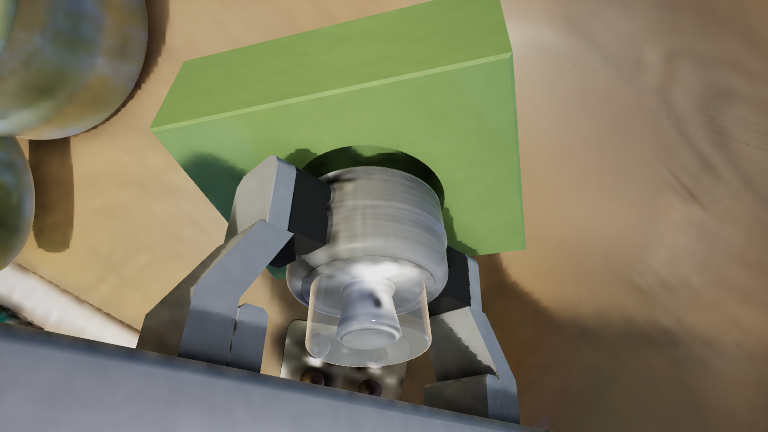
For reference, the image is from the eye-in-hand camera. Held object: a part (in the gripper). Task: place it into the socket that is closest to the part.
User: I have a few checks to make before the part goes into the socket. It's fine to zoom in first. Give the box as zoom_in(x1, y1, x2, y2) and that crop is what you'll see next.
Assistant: zoom_in(210, 80, 510, 380)
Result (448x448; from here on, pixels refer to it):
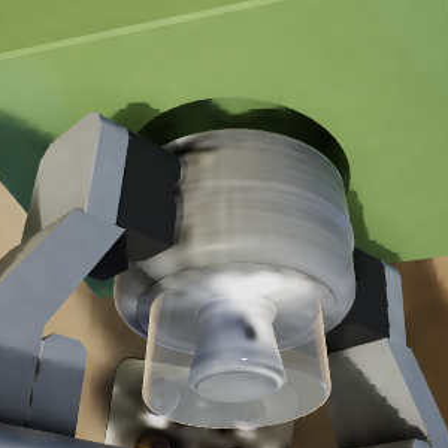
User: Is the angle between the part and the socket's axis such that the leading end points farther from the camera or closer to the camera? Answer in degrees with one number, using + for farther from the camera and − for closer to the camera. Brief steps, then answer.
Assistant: If it were straight, the part would be seen about 51° from end-on
It's seen about 54° from end-on
Its rear end leans 54 - 51 = 3° farther from the camera, so its leading end points closer to the camera
Answer: -3
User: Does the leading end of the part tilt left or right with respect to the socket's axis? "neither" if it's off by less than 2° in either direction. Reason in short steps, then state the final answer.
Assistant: Leading end at (234, 198)
30 mm back along its center line: (238, 353)
If it were straight, that would be at (223, 348)
The difference has a component of 15.3 px right
At about 6.42 px/mm, that's 15.3 / 6.42 = 2.4 mm
Its rear end leans asin(2.4 / 30) = 5° that way, so its leading end points left
Answer: Left
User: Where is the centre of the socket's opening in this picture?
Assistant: (237, 181)
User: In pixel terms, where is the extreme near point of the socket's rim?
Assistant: (243, 97)
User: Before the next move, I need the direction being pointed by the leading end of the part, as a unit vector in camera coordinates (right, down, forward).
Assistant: [-0.04, -0.82, 0.58]
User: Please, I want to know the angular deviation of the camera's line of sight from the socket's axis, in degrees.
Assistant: 49°
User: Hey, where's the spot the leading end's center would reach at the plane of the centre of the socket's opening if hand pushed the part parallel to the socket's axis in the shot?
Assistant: (235, 178)
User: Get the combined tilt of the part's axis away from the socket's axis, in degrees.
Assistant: 6°
